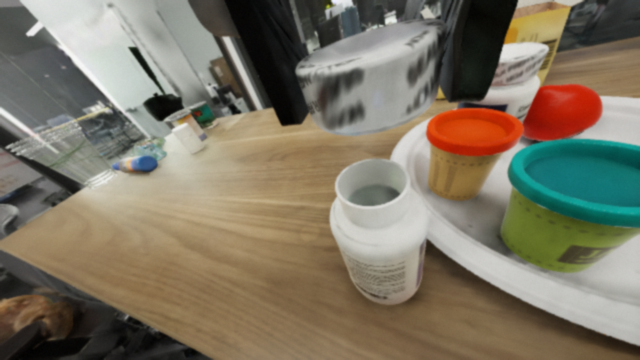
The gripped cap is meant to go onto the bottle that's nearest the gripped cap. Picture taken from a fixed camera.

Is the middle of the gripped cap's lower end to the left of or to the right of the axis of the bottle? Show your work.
Leading end at (369, 105), bottle at (370, 180)
Gap along the axis ≈ 30.4 mm
Pushed straight on, it lands at (377, 175)
Its miss has a component of 7.5 px to the right
Scale that way ≈ 2.45 px/mm
Offset = 7.5 / 2.45 = 3.1 mm
=> Right
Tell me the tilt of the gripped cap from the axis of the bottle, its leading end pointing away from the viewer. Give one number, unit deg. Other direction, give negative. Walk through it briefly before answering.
If it were straight, the gripped cap would be seen about 69° from end-on
It's seen about 67° from end-on
Its tail end leans 69 - 67 = 2° toward the viewer, so its leading end points away from the viewer
=> 2
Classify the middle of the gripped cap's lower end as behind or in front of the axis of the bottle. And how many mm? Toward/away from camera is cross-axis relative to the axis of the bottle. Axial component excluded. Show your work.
Leading end at (369, 105), bottle at (370, 180)
Gap along the axis ≈ 30.4 mm
Pushed straight on, it lands at (377, 175)
Its miss has a component of 3.8 px away from the viewer
Scale that way ≈ 1.56 px/mm
Offset = 3.8 / 1.56 = 2.4 mm
=> Behind, 2.4 mm
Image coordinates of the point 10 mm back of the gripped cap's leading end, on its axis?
(365, 73)
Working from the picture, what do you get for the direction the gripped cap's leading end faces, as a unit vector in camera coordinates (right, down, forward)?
[0.28, 0.72, 0.64]
